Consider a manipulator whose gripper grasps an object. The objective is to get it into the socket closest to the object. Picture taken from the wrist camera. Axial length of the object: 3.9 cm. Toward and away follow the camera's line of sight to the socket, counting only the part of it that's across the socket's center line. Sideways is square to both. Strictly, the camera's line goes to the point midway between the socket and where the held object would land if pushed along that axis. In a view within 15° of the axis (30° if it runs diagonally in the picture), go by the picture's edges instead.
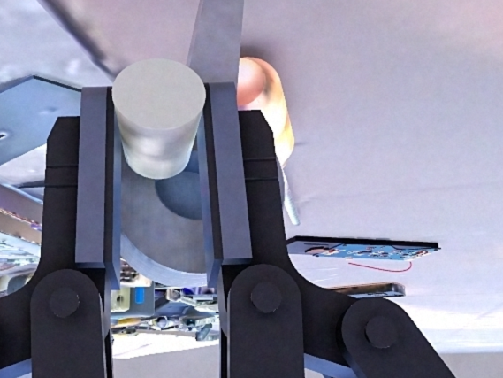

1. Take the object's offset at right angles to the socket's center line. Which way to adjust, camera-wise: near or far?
Near.
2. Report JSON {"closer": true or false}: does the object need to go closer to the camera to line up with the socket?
{"closer": true}
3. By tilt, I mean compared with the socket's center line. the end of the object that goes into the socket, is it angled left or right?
right
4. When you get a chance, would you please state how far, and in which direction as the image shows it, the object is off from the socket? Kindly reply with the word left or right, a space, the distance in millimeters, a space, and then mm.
left 12.1 mm
